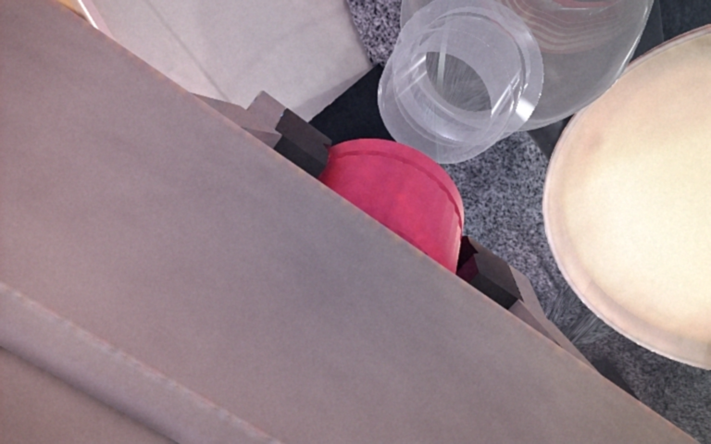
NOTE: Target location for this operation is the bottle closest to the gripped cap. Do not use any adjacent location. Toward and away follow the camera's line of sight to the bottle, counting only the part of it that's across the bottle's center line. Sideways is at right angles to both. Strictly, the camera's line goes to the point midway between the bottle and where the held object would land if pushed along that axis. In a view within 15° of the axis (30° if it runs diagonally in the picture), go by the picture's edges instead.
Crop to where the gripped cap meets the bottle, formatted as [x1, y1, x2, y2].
[160, 0, 560, 400]
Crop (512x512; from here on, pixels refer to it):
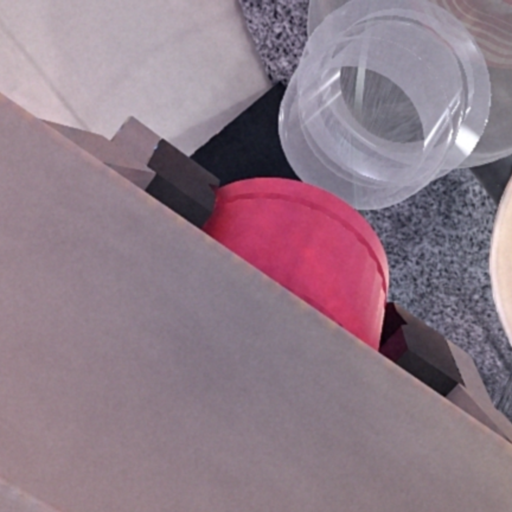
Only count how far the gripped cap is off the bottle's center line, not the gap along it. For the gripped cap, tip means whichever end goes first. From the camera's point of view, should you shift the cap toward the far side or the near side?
The near side
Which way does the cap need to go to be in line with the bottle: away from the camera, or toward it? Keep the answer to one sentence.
It needs to go toward the camera.
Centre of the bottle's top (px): (354, 136)
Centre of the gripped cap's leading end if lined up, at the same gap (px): (301, 196)
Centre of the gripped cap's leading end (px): (279, 272)
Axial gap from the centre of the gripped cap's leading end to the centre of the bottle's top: 21 mm
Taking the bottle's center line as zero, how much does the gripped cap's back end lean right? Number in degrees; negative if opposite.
13
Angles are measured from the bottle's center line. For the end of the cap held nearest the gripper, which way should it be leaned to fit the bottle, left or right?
left
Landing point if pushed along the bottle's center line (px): (331, 206)
